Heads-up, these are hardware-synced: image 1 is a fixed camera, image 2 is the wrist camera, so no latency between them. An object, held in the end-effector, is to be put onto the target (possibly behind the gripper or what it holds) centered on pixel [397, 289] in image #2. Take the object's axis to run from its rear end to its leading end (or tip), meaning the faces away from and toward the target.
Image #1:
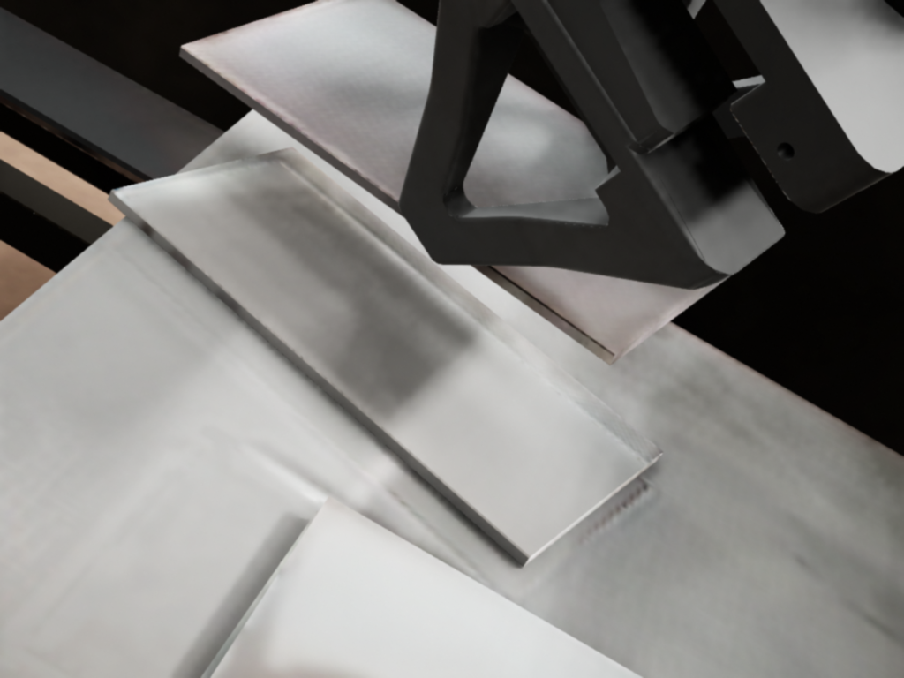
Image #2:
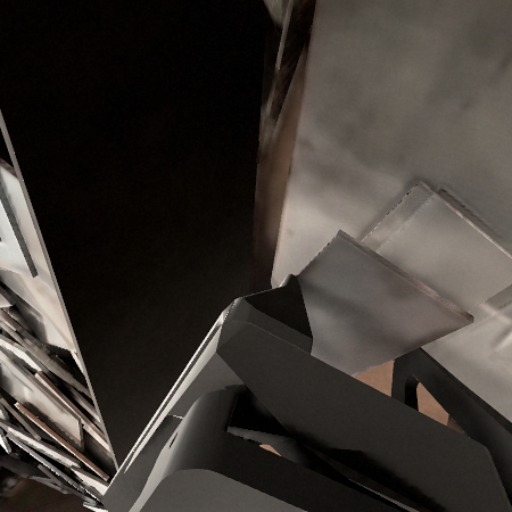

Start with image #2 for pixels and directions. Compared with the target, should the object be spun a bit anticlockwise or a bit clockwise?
anticlockwise

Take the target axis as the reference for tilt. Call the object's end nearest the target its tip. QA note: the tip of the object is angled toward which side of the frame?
Left

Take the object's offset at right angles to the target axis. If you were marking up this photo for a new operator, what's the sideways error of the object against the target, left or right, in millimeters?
Left, 18.3 mm

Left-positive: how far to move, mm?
-18.3 mm

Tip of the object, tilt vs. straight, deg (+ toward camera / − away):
8°

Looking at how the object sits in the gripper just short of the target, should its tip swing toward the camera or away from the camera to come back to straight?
Its tip should swing 8° away from the camera.
